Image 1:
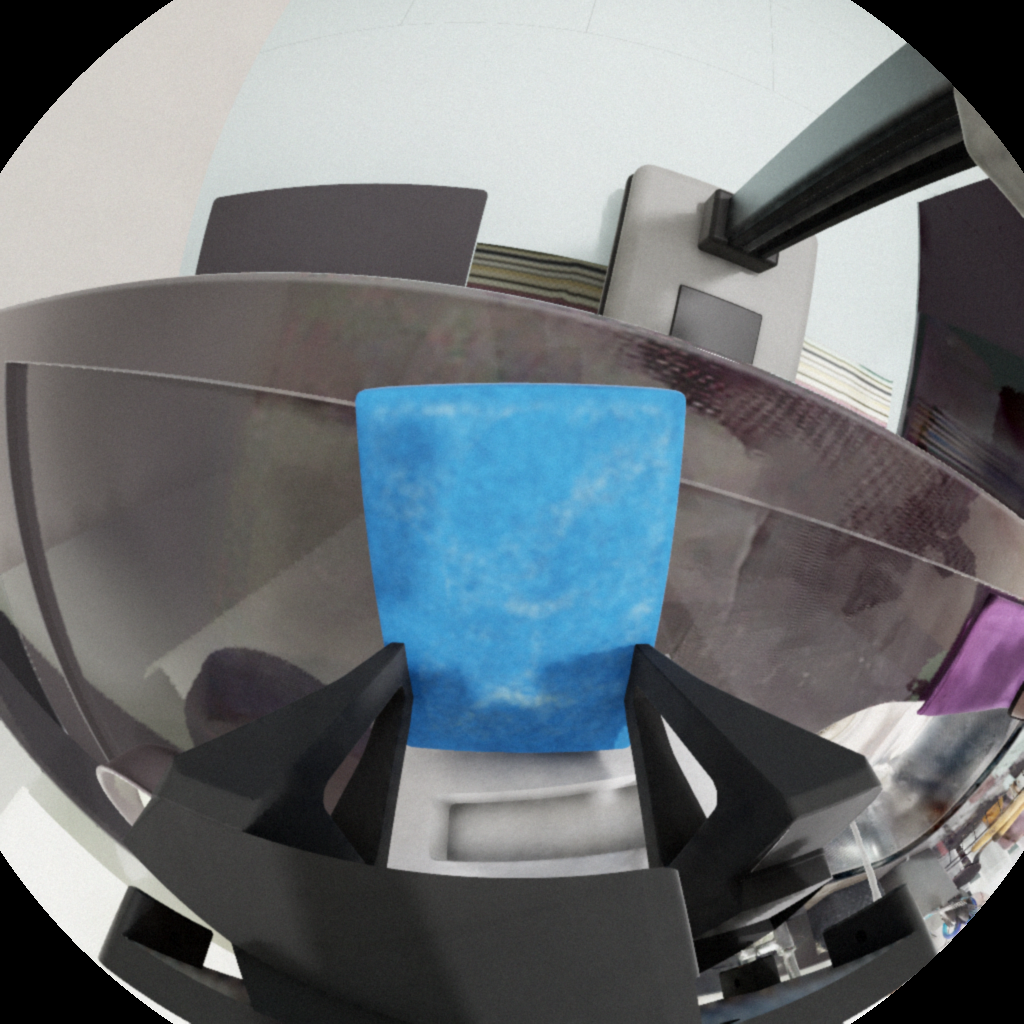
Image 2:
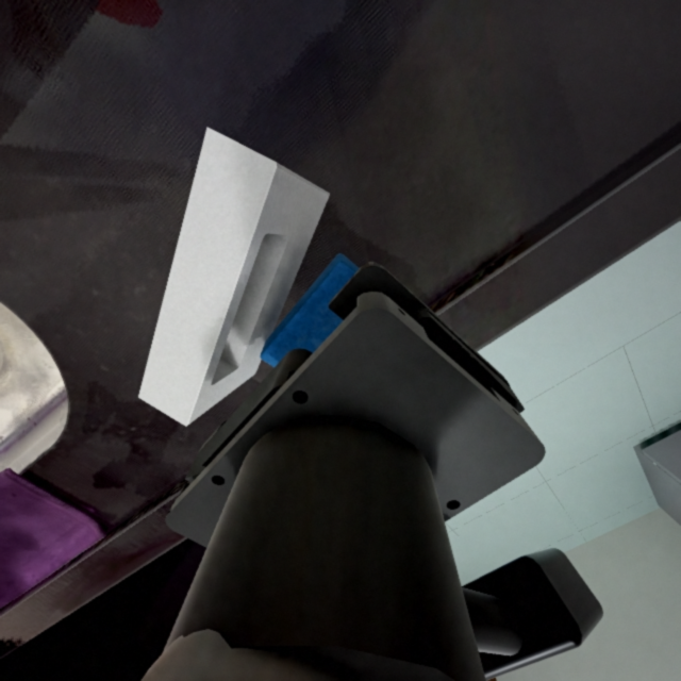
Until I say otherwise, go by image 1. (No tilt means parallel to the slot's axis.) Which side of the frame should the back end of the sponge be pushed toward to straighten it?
Left
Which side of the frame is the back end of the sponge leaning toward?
Right
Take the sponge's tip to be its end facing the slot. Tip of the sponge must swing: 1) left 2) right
2
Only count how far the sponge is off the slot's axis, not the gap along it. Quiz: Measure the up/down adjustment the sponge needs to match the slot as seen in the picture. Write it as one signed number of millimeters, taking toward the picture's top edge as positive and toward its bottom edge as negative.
-30 mm
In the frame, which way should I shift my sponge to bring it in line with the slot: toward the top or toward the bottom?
bottom
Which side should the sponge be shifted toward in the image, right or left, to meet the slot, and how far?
Right, 4 mm
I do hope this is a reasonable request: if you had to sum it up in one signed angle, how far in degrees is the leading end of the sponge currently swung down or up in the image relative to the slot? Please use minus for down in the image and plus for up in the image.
-19°
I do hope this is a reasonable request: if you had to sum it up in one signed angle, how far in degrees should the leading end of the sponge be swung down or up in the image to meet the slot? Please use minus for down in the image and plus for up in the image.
+19°
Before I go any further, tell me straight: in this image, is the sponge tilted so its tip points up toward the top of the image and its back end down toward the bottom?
No
